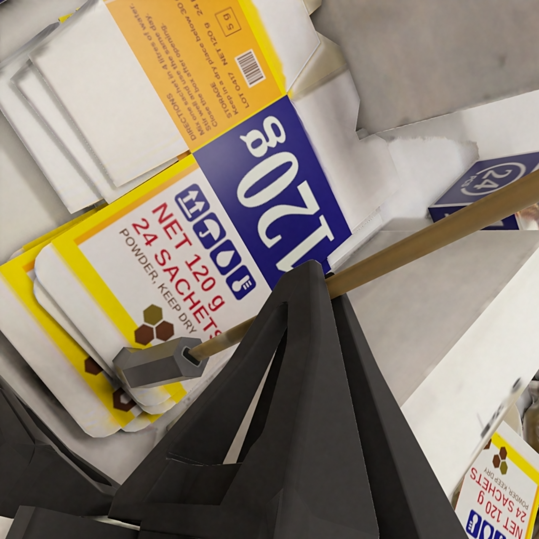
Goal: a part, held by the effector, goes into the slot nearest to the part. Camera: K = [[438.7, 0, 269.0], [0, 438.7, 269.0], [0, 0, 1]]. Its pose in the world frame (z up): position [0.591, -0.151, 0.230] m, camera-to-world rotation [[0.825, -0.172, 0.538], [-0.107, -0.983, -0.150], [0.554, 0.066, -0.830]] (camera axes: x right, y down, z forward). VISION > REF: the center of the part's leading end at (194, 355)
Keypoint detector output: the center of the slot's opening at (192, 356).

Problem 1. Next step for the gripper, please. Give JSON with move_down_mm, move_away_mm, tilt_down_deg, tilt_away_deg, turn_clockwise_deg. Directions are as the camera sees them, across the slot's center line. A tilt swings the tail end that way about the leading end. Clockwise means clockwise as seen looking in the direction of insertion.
{"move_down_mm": 0.1, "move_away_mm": -0.6, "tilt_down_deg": 6, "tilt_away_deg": 4, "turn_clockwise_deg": -5}
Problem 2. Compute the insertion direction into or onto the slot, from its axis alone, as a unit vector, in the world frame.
[-0.29, -0.31, -0.91]
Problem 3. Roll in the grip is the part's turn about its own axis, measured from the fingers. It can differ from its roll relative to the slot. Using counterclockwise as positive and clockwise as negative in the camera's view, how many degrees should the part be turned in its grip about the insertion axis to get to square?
+14°
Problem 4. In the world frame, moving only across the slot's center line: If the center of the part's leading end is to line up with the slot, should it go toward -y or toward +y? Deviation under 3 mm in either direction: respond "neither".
neither
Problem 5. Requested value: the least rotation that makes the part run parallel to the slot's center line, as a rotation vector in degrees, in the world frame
[6, 3, -3]
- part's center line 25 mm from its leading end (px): (231, 337)
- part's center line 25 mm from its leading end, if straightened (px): (236, 344)
